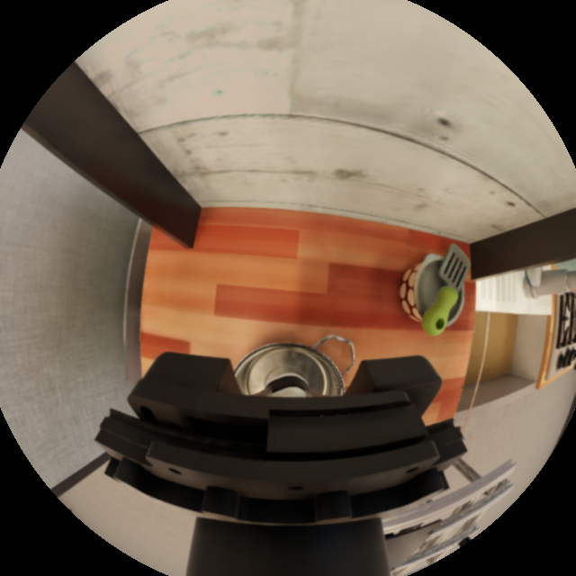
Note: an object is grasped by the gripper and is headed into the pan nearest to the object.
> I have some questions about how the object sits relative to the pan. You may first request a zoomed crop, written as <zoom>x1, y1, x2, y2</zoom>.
<zoom>170, 240, 400, 470</zoom>
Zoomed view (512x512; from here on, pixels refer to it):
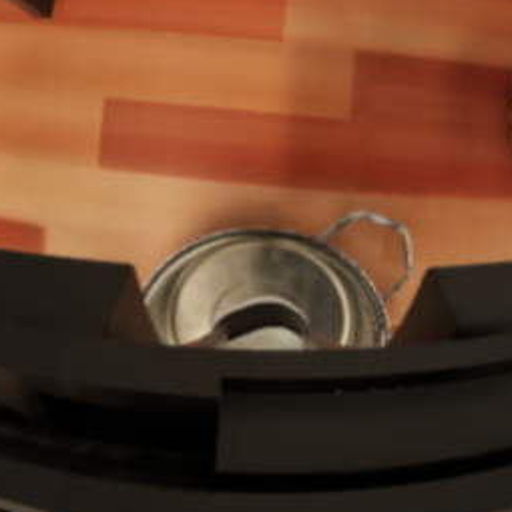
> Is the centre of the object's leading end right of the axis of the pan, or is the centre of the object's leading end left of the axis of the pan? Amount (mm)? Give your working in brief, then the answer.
Leading end at x=261, y=337, pan at x=259, y=354
Gap along the axis ≈ 3.0 mm
Pushed straight in, it lands at x=261, y=333
Its miss has a component of 2.0 px right
Scale that way ≈ 2.75 px/mm
Offset = 2.0 / 2.75 = 0.7 mm
=> Right, 0.7 mm
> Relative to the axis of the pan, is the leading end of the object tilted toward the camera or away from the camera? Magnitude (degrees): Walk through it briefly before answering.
Leading end at x=261, y=337
10 mm back along its center line: x=261, y=350
If it were straight, that would be at x=261, y=349
The difference has a component of 1.2 px away from the camera
At about 2.56 px/mm, that's 1.2 / 2.56 = 0.5 mm
Its rear end leans asin(0.5 / 10) = 3° that way, so its leading end points toward the camera
=> Toward, 3°
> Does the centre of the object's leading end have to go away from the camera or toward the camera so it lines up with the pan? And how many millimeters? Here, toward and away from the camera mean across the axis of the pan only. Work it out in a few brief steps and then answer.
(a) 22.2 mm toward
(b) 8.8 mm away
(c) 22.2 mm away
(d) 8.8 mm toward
Leading end at x=261, y=337, pan at x=259, y=354
Gap along the axis ≈ 3.0 mm
Pushed straight in, it lands at x=261, y=333
Its miss has a component of 21.0 px toward the camera
Scale that way ≈ 2.38 px/mm
Offset = 21.0 / 2.38 = 8.8 mm
=> b
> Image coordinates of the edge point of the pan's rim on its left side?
x=131, y=348
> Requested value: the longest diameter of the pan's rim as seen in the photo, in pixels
256 px
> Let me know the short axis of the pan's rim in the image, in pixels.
221 px
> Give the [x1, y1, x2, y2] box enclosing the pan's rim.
[130, 231, 386, 453]
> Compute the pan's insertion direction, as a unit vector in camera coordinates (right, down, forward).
[0.00, 0.05, 1.00]
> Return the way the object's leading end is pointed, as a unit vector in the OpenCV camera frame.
[-0.02, 0.01, 1.00]
